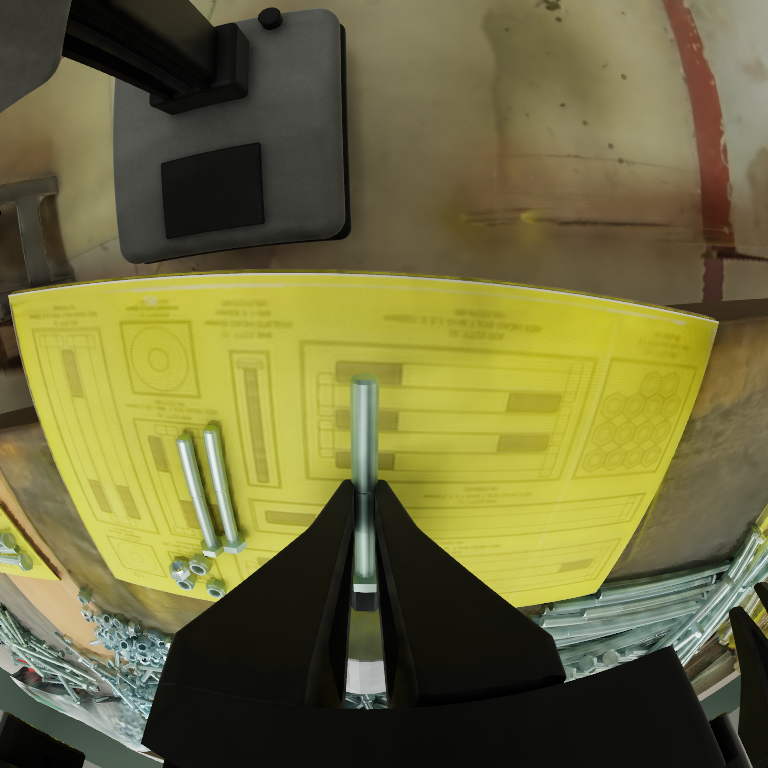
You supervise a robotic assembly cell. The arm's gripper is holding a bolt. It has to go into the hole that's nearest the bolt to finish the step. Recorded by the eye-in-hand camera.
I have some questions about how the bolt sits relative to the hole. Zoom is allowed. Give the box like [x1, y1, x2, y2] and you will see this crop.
[250, 450, 490, 690]
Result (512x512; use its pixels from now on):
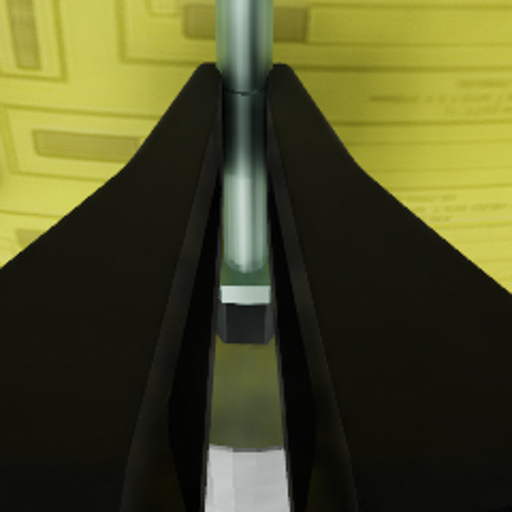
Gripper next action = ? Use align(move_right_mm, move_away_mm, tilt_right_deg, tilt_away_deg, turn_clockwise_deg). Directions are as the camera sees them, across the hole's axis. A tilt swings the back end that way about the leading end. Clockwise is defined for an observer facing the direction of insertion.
align(0.0, 5.4, 1, -5, 0)
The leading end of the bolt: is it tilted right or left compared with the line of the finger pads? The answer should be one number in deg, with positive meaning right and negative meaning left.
0
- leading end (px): (246, 277)
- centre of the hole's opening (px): (245, 314)
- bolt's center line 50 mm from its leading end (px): (244, 26)
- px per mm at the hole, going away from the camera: 4.2
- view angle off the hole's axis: 33°
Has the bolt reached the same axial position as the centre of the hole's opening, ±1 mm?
no
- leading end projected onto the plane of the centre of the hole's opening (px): (245, 337)
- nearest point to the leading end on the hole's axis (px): (247, 252)
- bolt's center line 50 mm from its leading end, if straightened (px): (251, 46)
